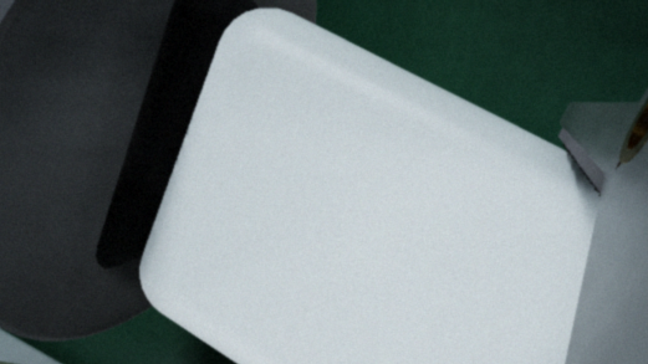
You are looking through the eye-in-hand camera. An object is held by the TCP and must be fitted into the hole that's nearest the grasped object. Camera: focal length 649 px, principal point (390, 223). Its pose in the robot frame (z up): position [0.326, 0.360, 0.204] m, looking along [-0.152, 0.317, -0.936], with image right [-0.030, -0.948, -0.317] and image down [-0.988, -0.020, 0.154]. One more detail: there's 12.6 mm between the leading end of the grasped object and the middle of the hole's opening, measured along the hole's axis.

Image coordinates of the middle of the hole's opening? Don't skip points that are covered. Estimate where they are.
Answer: (183, 130)
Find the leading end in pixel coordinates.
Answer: (209, 148)
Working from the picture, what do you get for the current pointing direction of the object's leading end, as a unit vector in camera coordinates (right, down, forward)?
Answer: [-0.85, -0.48, 0.22]
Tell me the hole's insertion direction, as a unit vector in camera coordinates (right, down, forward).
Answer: [-0.86, -0.47, 0.21]
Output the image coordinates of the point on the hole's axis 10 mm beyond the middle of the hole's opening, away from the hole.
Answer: (217, 149)
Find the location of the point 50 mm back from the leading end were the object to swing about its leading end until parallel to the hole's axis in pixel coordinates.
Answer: (407, 257)
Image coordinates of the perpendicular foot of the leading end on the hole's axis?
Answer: (226, 154)
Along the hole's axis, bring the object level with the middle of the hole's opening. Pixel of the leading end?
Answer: (164, 123)
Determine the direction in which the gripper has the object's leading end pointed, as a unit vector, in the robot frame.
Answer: [0.47, 0.88, -0.01]
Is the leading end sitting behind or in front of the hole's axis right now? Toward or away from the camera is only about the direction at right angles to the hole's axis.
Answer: In front
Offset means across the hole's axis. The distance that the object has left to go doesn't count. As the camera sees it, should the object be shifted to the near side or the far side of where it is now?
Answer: the far side
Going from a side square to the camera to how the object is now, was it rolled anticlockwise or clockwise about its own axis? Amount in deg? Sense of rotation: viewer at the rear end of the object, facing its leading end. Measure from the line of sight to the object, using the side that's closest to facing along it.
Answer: Anticlockwise, 20°
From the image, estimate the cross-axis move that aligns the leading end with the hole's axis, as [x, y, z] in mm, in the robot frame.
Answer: [-1.8, 0.9, -7.9]
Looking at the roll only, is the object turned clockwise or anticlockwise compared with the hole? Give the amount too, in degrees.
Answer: 0°
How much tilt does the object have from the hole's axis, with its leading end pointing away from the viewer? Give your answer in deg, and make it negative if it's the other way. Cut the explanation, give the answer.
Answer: 0
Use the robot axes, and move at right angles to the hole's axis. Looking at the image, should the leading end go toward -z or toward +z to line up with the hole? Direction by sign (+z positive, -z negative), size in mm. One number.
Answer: -8
